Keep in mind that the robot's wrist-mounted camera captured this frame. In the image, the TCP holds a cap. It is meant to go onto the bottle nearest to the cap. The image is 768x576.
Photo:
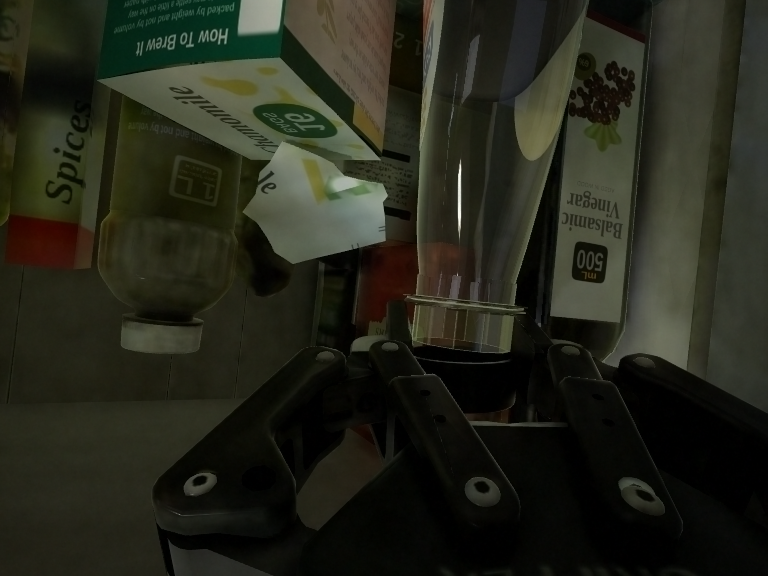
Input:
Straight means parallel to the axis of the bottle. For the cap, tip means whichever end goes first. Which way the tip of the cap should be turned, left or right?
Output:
It should be turned to the right.

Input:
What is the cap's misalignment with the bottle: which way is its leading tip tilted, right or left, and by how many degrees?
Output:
Left, 5 degrees

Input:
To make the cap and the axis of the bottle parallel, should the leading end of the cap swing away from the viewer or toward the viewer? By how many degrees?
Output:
Away, 2°

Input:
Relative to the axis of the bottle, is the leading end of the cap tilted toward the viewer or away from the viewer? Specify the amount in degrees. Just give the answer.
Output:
Toward, 2°

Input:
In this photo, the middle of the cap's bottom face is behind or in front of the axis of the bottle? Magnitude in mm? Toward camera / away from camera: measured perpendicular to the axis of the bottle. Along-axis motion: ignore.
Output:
Unclear from this view: somewhere between 4.0 mm in front and 11.0 mm behind. A closer look or another angle would help.

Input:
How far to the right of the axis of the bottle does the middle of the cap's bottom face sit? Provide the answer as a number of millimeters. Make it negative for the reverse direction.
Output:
0.2

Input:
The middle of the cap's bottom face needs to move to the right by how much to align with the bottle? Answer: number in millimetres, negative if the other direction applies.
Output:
-0.2
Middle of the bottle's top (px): (459, 344)
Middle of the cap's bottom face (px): (458, 352)
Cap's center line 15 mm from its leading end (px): (457, 394)
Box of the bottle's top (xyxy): [411, 336, 508, 353]
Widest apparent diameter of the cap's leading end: 117 px
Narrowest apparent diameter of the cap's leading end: 18 px
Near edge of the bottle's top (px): (458, 349)
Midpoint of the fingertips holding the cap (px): (450, 322)
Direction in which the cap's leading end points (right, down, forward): [0.03, -1.00, -0.01]
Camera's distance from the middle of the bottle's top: 15.7 cm
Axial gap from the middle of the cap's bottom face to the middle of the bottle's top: 3.0 mm
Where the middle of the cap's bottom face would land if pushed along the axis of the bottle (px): (459, 344)
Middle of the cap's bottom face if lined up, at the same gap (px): (458, 352)
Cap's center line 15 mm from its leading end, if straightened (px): (453, 394)
